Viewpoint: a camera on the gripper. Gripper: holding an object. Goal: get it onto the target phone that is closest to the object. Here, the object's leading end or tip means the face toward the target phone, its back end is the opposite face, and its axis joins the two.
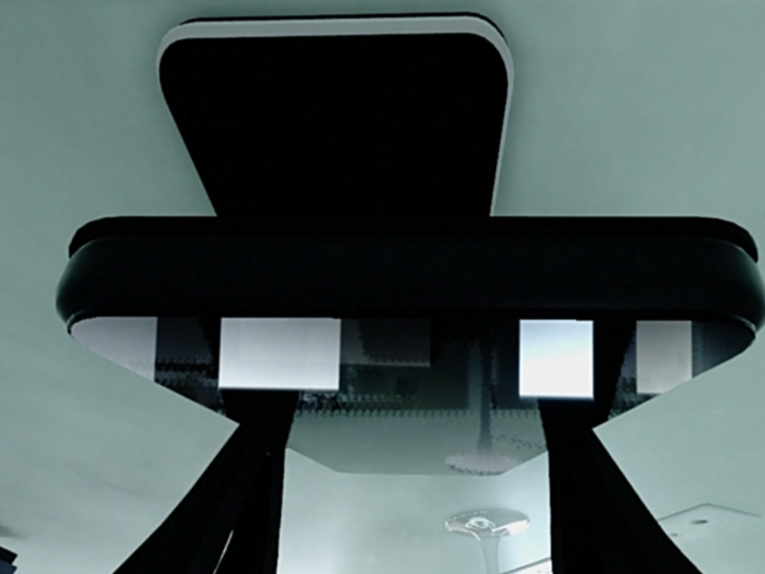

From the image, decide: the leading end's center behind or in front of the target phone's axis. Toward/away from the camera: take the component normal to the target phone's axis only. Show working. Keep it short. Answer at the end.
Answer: Leading end at (415, 412), target phone at (370, 337)
Gap along the axis ≈ 26.5 mm
Pushed straight on, it lands at (417, 348)
Its miss has a component of 7.1 px away from the viewer
Scale that way ≈ 2.07 px/mm
Offset = 7.1 / 2.07 = 3.4 mm
=> behind
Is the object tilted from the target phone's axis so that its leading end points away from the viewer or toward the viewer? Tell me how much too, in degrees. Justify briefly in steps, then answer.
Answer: If it were straight, the object would be seen about 56° from end-on
It's seen about 75° from end-on
Its back end leans 75 - 56 = 19° away from the viewer, so its leading end points toward the viewer
=> toward, 19°
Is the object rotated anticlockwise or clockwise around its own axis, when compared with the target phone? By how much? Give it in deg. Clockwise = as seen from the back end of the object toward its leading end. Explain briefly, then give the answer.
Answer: Across its leading end, its midline runs from (282, 410) to (551, 414)
Matched to the target phone, that would run from (282, 410) to (551, 414)
So it's rolled about 0°
=> 0°
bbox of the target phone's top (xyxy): [134, 29, 519, 447]
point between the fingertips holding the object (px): (415, 416)
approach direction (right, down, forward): [0.02, -0.77, 0.64]
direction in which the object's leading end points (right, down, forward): [0.02, -0.93, 0.36]
